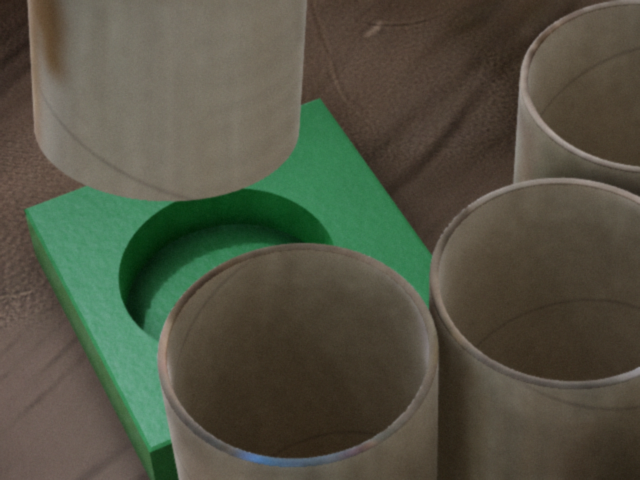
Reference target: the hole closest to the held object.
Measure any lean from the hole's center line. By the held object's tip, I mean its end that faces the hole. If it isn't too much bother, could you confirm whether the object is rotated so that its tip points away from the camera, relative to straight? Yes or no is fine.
No
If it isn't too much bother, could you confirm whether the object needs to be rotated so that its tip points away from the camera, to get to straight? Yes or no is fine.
Yes
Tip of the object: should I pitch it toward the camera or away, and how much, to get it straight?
Away, 11°
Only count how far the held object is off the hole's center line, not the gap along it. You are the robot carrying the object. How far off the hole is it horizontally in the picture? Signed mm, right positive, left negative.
-10.1 mm
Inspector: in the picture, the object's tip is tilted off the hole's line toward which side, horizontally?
Left
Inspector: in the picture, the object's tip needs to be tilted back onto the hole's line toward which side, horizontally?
Right
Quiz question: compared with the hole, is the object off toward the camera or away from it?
Toward it
